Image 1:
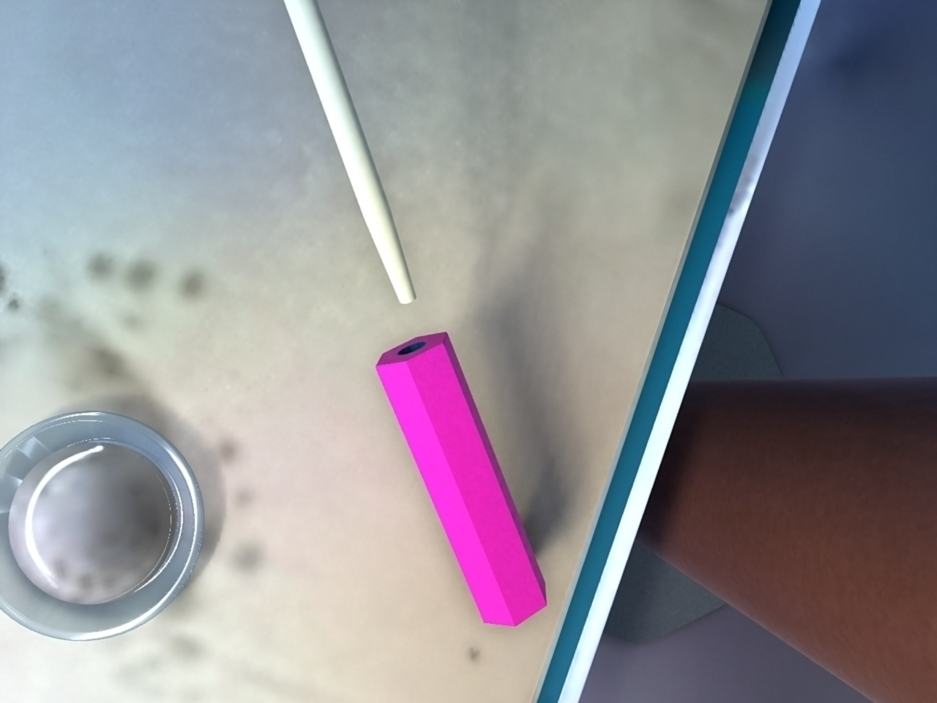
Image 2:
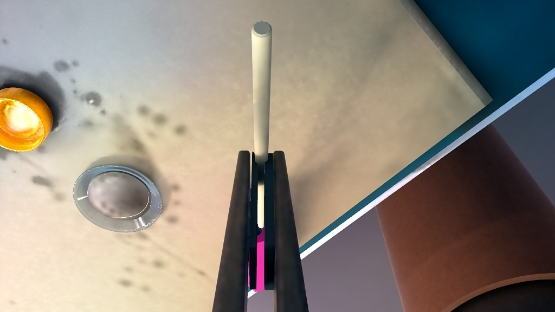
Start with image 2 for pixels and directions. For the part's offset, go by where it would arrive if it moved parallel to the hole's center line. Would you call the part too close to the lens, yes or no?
Yes
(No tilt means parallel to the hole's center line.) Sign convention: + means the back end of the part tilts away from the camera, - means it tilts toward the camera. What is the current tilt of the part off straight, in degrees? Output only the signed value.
-15.1
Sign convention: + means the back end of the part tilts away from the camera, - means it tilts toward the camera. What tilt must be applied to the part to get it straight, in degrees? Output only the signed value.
+15.1
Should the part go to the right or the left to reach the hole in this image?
The left
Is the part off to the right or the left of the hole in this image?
The right
